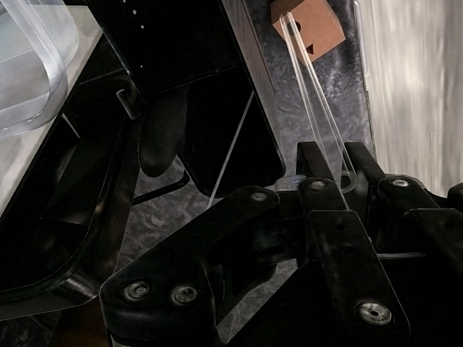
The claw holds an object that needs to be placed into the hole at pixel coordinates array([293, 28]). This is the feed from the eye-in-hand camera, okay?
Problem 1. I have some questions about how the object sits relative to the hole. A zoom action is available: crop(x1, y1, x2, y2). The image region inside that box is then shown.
crop(230, 0, 330, 100)
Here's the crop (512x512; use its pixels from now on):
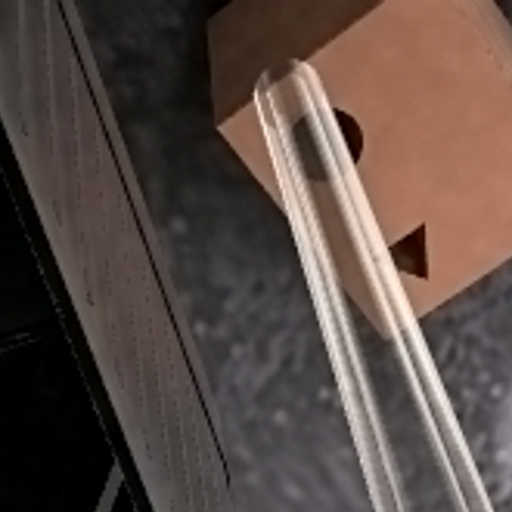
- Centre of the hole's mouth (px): x=324, y=145
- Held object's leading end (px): x=288, y=95
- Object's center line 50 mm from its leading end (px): x=325, y=203
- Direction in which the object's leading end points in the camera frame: [0.01, -0.58, 0.82]
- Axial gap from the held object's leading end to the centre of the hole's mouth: 0.8 mm
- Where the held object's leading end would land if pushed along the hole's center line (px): x=288, y=92
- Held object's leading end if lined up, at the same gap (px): x=325, y=147

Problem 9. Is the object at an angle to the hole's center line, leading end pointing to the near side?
No

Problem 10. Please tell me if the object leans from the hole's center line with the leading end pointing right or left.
Left

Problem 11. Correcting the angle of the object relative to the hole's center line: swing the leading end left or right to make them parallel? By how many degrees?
Right, 3°

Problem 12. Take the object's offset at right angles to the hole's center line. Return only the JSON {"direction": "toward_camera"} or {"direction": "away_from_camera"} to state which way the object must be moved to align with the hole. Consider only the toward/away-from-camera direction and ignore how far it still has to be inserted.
{"direction": "away_from_camera"}

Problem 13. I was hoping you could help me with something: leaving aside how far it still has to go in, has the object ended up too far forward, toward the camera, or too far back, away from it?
forward
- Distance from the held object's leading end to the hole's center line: 10.0 mm
